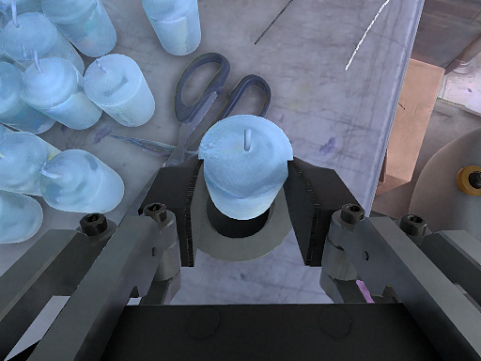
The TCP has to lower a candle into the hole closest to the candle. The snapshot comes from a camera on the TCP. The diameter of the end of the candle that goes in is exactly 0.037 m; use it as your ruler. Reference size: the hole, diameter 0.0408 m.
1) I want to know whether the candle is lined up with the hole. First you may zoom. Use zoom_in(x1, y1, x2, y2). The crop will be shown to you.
zoom_in(170, 110, 350, 290)
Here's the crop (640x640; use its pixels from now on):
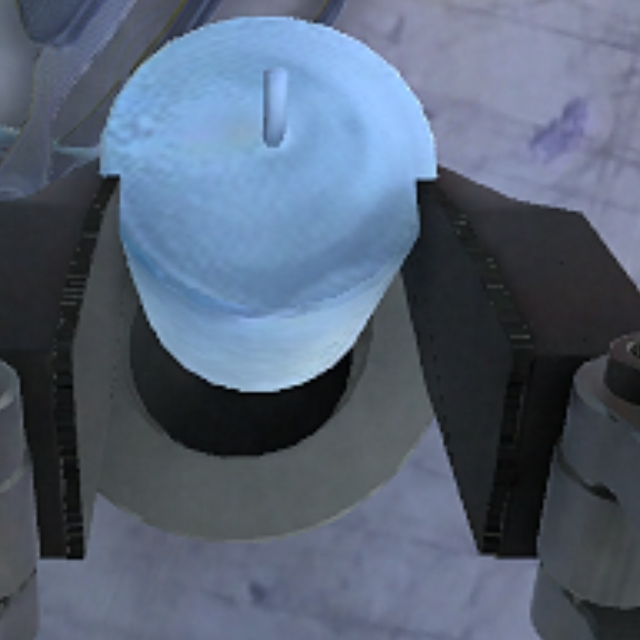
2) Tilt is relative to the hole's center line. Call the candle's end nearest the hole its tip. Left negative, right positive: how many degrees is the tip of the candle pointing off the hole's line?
-2.0°
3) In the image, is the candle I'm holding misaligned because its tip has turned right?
No
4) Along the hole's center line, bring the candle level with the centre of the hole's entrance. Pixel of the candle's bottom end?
(256, 290)
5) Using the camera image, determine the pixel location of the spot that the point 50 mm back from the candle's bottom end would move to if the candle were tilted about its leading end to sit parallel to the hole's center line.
(256, 194)
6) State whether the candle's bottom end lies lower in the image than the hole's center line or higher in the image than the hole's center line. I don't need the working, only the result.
Higher
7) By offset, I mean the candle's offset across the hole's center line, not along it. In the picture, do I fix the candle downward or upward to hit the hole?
Fix it downward in the picture.
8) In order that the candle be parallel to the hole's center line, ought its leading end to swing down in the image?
No
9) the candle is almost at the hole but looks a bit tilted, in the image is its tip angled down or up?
its tip is angled down.
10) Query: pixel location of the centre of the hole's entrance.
(237, 319)
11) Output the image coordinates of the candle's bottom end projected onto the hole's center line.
(237, 315)
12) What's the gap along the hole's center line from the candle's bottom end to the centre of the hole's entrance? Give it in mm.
Unclear when looking along the axis: roughly 0 to 12 mm. A look from the side would settle it.
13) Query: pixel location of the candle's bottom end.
(256, 285)
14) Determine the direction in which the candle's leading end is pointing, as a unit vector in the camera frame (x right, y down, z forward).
[-0.03, 0.39, 0.92]
